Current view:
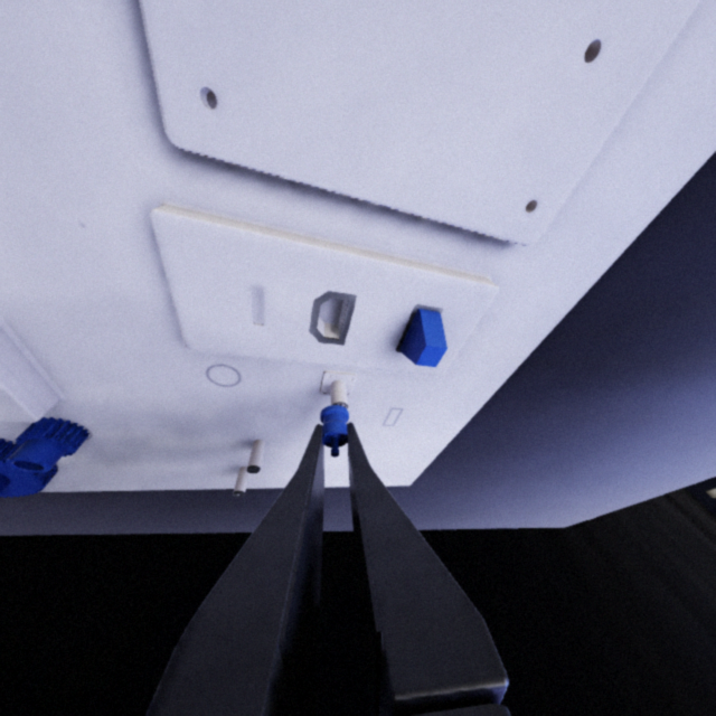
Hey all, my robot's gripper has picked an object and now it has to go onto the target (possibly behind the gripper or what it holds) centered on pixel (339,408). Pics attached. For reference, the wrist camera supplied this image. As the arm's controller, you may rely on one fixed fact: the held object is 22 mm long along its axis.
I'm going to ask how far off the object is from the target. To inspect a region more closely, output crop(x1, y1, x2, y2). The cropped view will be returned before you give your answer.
crop(260, 370, 380, 490)
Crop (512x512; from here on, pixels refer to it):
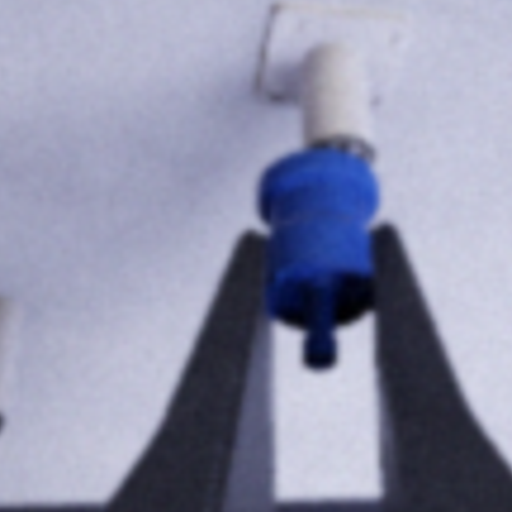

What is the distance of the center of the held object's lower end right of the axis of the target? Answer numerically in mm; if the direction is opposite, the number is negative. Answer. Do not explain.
-2.5

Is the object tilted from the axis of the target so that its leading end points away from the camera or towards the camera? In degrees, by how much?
Away, 1°

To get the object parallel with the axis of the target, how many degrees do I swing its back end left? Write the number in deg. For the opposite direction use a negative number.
-2
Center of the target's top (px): [338, 161]
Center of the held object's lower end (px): [318, 184]
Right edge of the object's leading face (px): [378, 181]
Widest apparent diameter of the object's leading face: 121 px
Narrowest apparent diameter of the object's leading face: 75 px
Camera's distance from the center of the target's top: 12.1 cm
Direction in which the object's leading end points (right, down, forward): [-0.08, -0.64, 0.76]
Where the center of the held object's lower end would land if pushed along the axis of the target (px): [317, 172]
